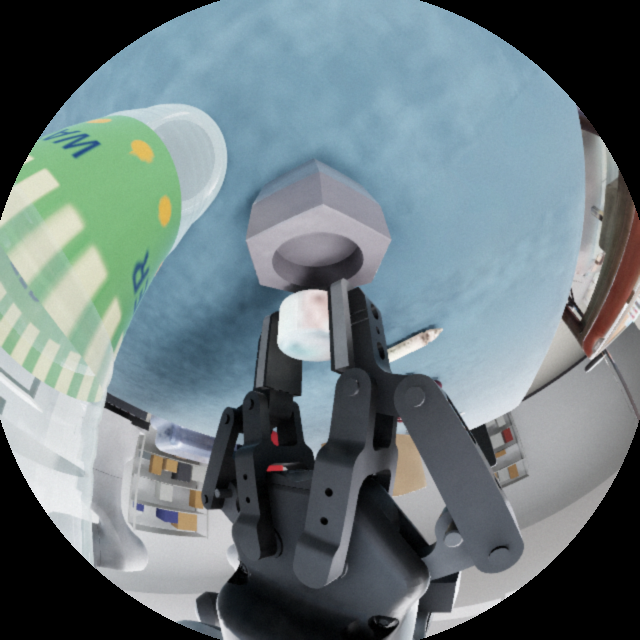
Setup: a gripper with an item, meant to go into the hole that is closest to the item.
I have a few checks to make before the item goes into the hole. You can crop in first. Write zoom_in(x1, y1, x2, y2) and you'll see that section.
zoom_in(200, 210, 380, 390)
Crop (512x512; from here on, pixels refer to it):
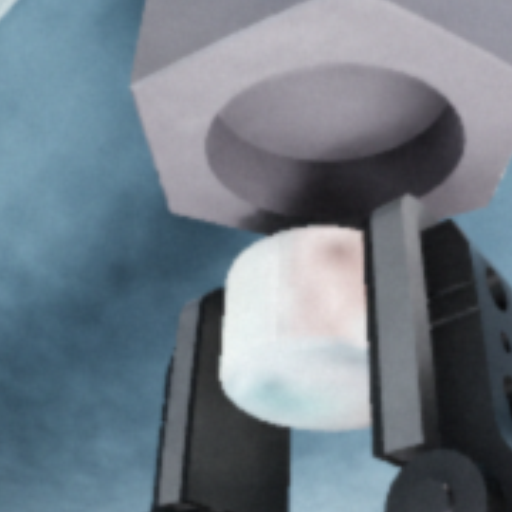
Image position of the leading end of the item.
(325,284)
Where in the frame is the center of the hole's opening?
(336,153)
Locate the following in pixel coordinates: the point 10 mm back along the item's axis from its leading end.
(324,338)
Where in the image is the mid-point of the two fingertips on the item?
(322,310)
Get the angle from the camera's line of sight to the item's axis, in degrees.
55
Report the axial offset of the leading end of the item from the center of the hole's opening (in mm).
9
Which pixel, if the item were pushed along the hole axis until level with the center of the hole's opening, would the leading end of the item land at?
(323,237)
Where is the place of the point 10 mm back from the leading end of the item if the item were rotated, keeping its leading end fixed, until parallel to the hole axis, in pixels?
(328,342)
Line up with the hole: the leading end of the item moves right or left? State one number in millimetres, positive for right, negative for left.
+3
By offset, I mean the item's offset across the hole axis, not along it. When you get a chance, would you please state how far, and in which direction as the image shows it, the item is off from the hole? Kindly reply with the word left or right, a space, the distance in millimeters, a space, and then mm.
left 3 mm
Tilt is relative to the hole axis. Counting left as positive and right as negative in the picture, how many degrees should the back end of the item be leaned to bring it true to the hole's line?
-3°
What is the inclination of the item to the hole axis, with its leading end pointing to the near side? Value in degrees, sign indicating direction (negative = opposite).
-10
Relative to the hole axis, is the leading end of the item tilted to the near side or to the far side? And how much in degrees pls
10° to the far side
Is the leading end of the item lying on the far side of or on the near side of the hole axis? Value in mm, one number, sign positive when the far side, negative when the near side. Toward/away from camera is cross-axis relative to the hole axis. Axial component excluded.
+24
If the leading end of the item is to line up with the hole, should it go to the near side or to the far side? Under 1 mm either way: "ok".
Near side
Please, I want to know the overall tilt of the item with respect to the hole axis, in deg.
11
